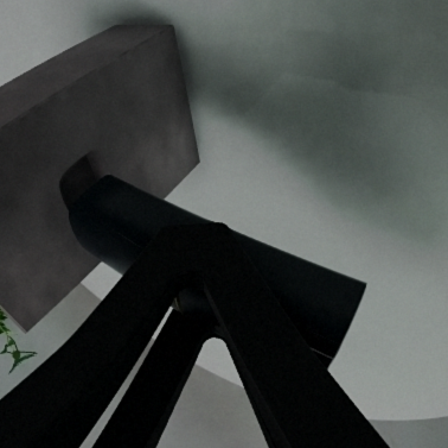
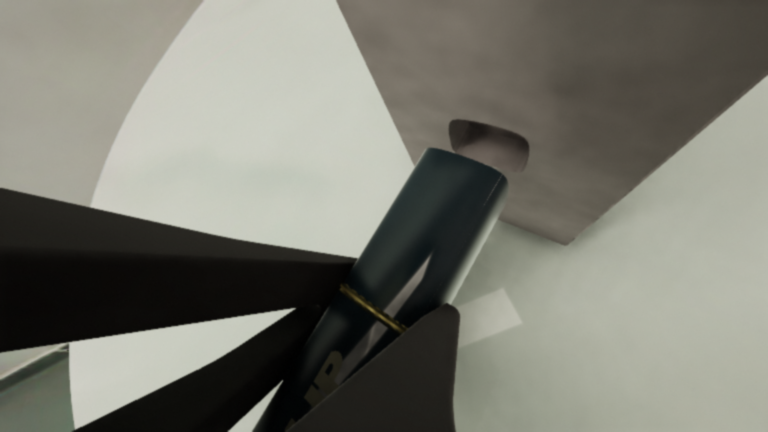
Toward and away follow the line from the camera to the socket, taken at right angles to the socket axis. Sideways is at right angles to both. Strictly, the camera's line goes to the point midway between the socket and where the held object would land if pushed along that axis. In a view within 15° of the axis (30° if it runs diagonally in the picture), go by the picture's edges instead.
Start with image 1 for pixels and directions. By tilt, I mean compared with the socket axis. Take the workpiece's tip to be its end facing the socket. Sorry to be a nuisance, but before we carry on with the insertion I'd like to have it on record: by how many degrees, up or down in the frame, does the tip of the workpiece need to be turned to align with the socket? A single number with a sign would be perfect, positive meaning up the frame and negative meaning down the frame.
-2.3°
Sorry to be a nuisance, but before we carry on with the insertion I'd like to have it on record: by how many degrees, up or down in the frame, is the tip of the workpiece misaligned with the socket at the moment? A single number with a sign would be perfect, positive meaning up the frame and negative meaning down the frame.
+2.3°
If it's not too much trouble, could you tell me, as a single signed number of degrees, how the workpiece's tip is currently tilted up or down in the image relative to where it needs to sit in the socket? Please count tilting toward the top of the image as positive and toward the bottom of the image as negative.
+2.3°
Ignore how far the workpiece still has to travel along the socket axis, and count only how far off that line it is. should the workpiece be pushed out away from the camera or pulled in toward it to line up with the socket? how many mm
pushed out away from the camera, 4.2 mm
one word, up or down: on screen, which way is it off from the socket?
down
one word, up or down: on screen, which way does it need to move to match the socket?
up
